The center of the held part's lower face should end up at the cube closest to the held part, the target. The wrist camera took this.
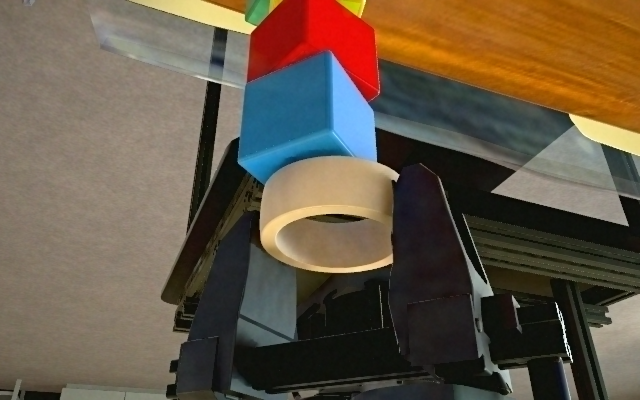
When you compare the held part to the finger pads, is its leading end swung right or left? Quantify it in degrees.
0°
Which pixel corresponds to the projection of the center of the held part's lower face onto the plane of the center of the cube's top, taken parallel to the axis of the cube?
[336, 188]
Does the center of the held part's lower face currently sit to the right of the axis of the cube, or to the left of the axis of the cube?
Right
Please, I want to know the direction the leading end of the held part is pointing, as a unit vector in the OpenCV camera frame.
[0.01, -0.86, 0.51]
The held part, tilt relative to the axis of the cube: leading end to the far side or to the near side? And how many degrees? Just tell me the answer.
0°
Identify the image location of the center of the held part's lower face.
[336, 196]
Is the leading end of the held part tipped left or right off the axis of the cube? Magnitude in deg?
Right, 1°
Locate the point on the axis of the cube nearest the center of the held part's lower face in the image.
[310, 185]
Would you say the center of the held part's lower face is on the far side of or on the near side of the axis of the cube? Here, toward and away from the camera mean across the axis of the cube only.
Far side
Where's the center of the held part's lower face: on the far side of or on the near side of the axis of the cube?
Far side
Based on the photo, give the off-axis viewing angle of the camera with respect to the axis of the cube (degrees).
57°
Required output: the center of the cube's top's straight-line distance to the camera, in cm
14.7 cm
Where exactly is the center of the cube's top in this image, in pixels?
[310, 176]
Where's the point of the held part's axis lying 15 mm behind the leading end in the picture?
[336, 244]
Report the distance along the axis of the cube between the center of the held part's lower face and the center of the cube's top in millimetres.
3 mm
